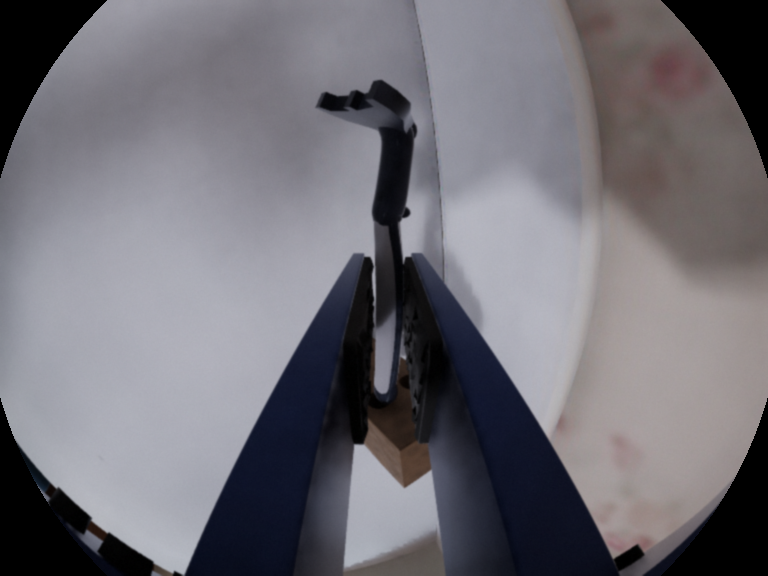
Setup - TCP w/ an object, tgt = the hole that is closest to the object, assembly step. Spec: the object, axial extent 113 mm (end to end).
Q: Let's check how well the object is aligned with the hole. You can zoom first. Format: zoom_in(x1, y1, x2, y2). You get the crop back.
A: zoom_in(330, 320, 430, 420)
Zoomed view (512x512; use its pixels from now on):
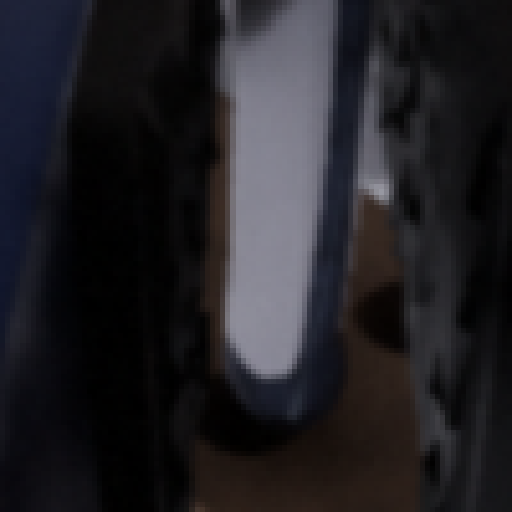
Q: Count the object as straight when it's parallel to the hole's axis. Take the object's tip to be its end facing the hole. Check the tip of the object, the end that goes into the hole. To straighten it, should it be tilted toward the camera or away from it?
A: Toward the camera
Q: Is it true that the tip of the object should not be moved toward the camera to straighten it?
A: No
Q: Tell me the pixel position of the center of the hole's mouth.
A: (246, 409)
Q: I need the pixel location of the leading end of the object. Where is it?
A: (285, 395)
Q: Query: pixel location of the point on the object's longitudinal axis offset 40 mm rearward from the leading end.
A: (291, 68)
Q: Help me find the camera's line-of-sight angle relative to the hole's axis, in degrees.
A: 47°
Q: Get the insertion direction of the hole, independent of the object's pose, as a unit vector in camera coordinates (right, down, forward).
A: [0.11, 0.93, 0.35]
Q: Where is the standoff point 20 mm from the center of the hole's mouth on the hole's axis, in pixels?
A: (216, 231)
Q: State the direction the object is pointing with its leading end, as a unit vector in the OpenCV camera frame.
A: [-0.01, 0.82, 0.57]
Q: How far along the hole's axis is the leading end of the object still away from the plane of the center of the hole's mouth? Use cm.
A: 0.18 cm
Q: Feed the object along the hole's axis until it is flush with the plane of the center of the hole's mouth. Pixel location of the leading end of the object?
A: (287, 409)
